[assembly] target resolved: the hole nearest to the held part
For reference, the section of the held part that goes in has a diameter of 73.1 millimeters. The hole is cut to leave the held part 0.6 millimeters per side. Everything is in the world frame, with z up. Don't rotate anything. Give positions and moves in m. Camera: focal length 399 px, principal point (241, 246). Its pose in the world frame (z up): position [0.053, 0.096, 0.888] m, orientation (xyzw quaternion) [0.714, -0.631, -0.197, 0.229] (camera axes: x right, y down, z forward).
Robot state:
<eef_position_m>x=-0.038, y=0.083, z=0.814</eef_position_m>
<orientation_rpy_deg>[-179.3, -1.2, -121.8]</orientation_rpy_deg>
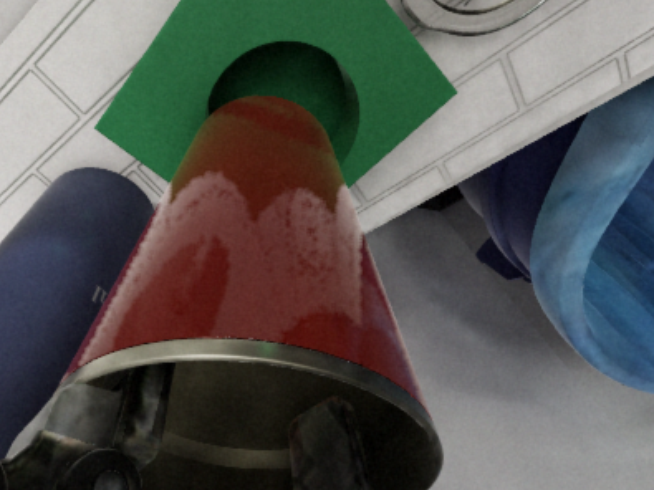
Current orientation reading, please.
[-179.3, -1.2, -121.8]

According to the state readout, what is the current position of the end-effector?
x=-0.038, y=0.083, z=0.814

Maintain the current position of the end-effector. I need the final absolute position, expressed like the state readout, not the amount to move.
x=-0.038, y=0.083, z=0.814

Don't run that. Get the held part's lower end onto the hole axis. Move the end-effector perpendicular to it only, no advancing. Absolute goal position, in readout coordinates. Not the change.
x=-0.020, y=0.076, z=0.814
